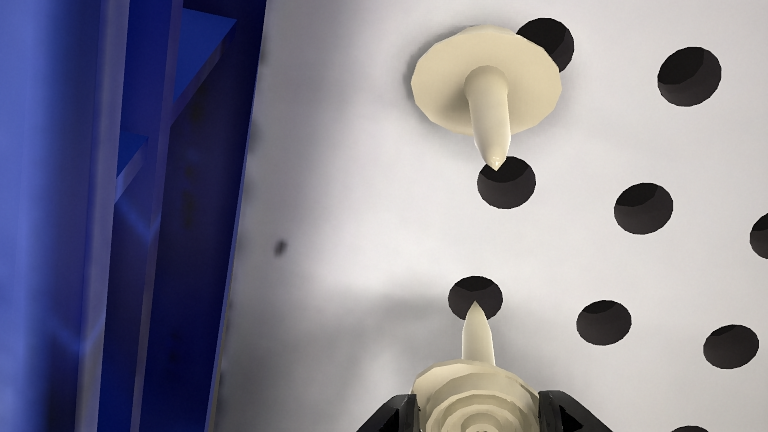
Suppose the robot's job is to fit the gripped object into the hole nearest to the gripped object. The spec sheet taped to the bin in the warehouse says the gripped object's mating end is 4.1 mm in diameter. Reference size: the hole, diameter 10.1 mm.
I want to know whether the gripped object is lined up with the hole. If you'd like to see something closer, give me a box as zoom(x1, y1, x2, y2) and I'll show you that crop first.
zoom(370, 240, 540, 410)
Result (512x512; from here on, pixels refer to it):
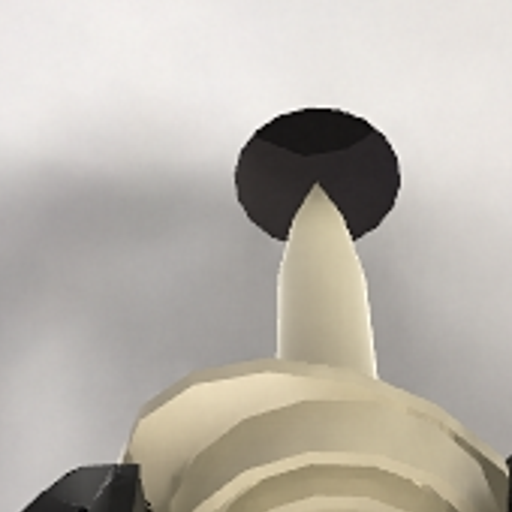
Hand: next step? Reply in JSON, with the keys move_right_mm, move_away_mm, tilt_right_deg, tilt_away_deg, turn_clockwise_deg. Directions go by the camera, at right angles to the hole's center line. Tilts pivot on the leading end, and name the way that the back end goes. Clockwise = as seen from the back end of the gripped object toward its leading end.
{"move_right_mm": 0.1, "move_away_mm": 0.0, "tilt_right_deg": 0, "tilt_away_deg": 0, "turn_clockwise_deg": 0}
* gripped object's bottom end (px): (316, 182)
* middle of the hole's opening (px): (317, 178)
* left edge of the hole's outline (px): (234, 182)
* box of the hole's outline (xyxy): [235, 107, 400, 248]
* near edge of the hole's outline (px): (313, 107)
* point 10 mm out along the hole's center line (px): (322, 270)
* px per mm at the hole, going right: 16.2
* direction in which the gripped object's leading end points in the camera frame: [0.06, -0.45, 0.89]
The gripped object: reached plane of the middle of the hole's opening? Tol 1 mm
yes
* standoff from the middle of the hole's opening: 0.4 mm
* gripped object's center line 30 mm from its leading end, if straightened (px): (332, 491)
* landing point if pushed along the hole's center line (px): (316, 178)
